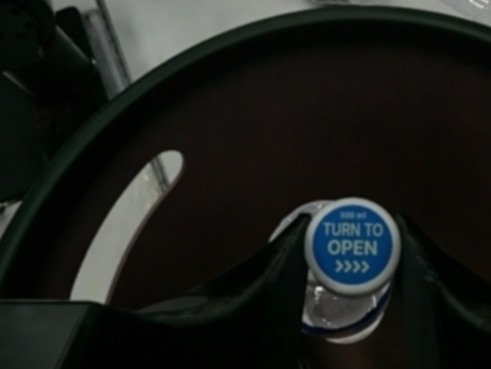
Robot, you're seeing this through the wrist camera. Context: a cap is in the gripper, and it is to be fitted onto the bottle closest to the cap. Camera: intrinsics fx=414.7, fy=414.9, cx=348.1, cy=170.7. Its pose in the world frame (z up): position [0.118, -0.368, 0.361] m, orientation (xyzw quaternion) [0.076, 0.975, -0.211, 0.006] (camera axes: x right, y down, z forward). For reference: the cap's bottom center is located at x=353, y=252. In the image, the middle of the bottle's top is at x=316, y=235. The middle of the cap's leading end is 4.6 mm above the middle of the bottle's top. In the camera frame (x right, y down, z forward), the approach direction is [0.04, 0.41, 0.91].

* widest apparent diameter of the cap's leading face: 92 px
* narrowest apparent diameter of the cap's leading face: 91 px
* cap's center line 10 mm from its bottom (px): x=352, y=246
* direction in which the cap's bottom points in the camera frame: [0.03, 0.36, 0.93]
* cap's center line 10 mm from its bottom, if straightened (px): x=352, y=244
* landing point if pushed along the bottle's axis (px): x=353, y=255

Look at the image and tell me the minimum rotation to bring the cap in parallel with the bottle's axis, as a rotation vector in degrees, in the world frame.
[3, 0, 0]

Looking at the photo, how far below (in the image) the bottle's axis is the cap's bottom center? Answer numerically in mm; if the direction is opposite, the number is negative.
7.0

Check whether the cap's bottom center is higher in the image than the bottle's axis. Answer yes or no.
no

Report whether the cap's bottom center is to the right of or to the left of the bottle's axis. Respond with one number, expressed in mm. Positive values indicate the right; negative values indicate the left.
13.3

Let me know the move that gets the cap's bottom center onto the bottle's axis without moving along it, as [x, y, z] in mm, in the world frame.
[12.1, -8.9, 0.0]

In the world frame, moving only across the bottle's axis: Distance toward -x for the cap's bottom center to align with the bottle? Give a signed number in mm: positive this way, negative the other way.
-12.1

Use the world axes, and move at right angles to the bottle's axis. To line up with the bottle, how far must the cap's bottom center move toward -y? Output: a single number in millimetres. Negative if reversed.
8.9

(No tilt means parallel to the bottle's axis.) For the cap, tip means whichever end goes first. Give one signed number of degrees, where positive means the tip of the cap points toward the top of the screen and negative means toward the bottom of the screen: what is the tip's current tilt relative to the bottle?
3

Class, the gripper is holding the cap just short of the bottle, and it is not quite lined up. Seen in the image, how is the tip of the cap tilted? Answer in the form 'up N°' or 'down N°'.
up 3°
